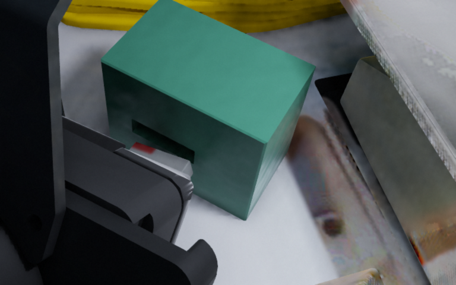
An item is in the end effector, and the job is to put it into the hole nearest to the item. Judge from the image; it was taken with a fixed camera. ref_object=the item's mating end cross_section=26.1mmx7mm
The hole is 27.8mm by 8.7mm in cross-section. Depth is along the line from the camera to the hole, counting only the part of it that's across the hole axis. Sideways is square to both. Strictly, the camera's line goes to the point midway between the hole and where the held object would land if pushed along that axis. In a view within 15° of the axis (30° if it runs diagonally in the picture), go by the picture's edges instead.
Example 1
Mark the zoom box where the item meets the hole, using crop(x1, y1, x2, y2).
crop(110, 80, 240, 210)
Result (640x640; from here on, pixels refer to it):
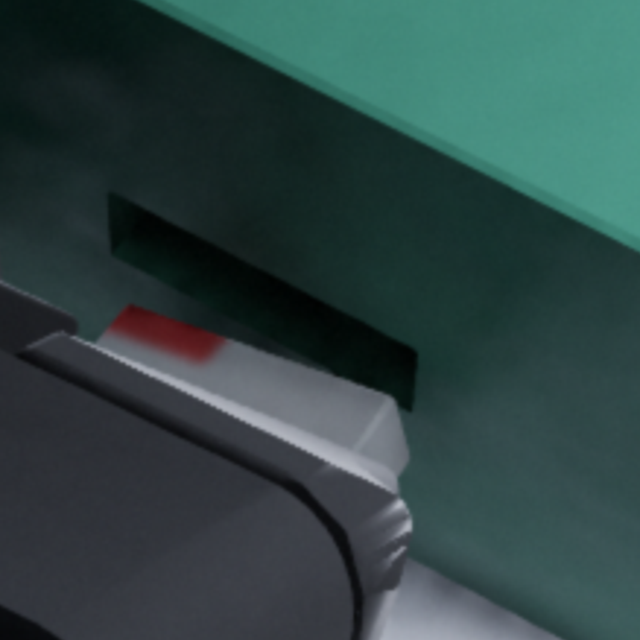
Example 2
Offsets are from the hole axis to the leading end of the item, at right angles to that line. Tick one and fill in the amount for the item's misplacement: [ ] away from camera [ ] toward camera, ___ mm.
Away from camera, 4 mm
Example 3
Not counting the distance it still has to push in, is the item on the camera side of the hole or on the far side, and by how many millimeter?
On the far side, 4 mm.
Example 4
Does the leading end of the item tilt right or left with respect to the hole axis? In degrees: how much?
1° right
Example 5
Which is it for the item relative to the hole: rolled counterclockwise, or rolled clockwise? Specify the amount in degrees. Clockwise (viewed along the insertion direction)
16° counterclockwise
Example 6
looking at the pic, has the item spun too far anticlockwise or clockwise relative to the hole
anticlockwise
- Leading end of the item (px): (268, 376)
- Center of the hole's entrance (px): (259, 301)
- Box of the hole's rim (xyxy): [106, 188, 418, 413]
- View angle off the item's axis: 61°
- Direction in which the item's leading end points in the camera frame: [0.49, -0.68, 0.55]
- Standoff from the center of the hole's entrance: 3 mm
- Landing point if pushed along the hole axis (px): (288, 351)
